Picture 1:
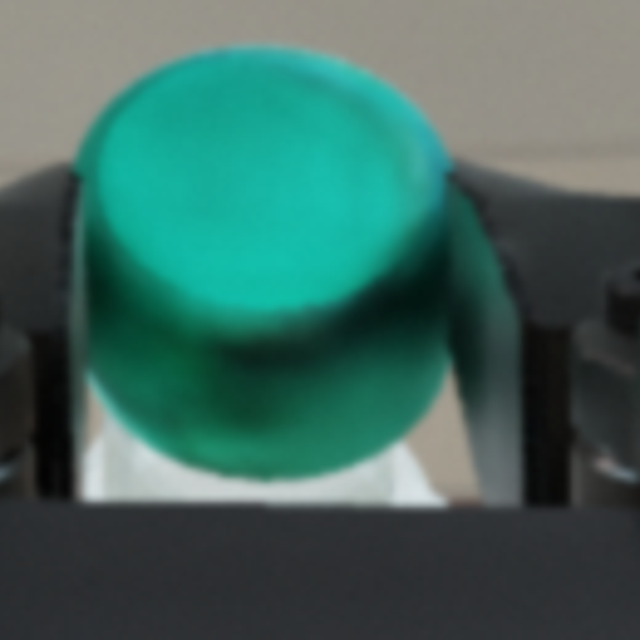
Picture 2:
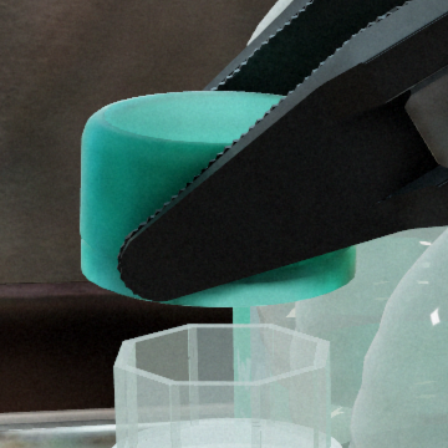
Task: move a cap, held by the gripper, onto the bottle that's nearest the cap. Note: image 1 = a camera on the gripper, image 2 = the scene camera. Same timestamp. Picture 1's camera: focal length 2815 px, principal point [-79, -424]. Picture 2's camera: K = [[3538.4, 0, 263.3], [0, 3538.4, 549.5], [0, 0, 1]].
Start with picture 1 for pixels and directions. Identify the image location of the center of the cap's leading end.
[261, 323]
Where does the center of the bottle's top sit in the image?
[250, 400]
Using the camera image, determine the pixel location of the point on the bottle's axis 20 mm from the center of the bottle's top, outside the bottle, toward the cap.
[251, 234]
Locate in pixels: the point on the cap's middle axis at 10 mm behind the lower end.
[262, 241]
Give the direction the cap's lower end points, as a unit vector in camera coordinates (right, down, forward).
[0.07, 0.80, 0.59]
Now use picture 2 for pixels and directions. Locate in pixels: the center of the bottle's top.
[223, 353]
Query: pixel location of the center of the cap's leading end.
[218, 271]
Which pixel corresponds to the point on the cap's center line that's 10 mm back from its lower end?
[219, 184]
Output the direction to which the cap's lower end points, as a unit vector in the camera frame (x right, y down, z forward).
[-0.02, 0.94, 0.34]
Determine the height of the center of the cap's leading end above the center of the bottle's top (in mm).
9
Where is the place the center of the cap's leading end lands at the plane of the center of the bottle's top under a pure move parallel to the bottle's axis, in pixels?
[220, 351]
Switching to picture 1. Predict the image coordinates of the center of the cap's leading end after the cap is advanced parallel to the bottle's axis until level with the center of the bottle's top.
[261, 398]
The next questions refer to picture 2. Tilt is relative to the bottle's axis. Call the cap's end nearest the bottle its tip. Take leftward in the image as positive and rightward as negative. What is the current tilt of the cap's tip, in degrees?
2°
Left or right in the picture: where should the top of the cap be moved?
Left
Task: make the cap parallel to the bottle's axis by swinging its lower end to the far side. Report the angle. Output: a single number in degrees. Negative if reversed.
0
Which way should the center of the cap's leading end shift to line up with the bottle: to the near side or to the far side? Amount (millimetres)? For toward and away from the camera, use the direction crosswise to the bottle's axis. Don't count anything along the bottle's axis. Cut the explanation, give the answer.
1 mm to the near side
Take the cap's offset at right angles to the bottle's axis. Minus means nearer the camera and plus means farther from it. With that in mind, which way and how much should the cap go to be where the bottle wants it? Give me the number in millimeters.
-1 mm
